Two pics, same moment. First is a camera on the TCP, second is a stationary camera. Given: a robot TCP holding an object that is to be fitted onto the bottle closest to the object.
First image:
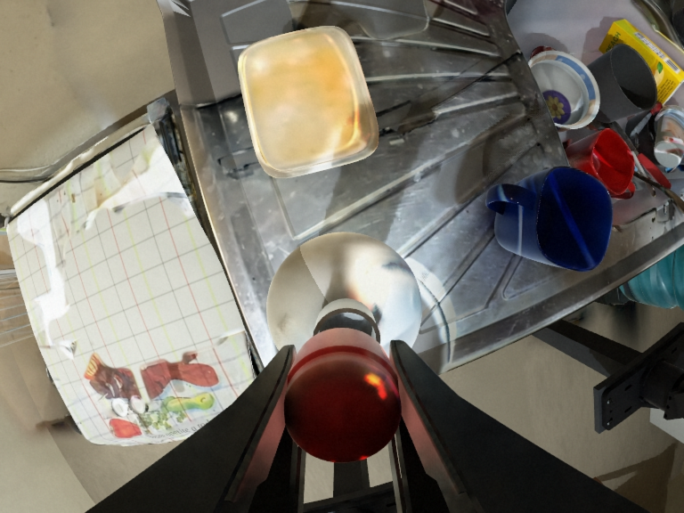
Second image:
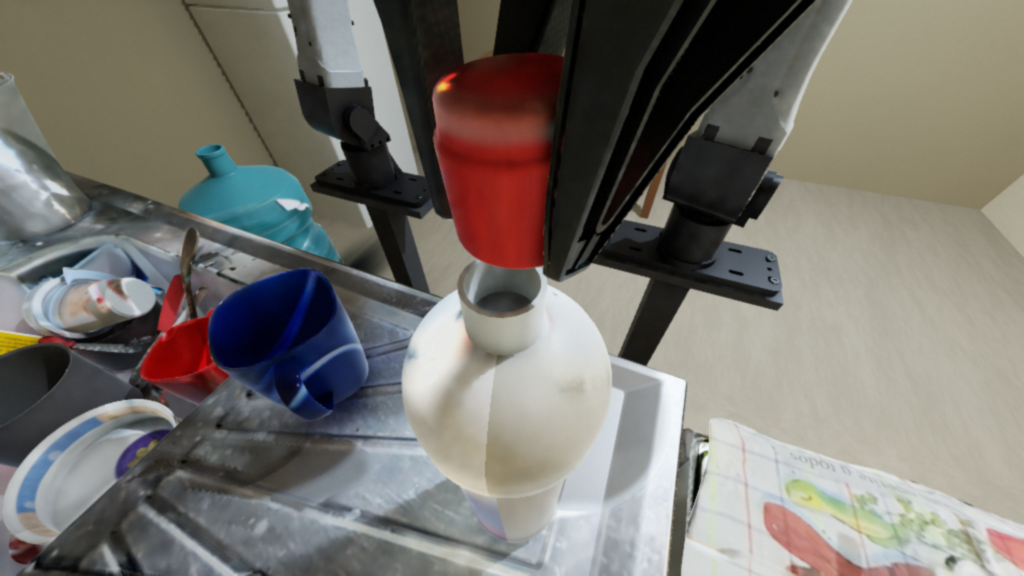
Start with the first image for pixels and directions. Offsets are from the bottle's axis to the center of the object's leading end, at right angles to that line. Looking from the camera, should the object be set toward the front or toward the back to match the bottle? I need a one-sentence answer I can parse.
It should be set toward the front.
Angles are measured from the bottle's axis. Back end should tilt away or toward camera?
away
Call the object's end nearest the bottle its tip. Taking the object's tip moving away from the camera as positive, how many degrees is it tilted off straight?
4°
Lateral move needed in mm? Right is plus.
2 mm
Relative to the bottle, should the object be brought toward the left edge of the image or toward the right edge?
It should be brought toward the right edge.
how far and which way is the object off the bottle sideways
2 mm left
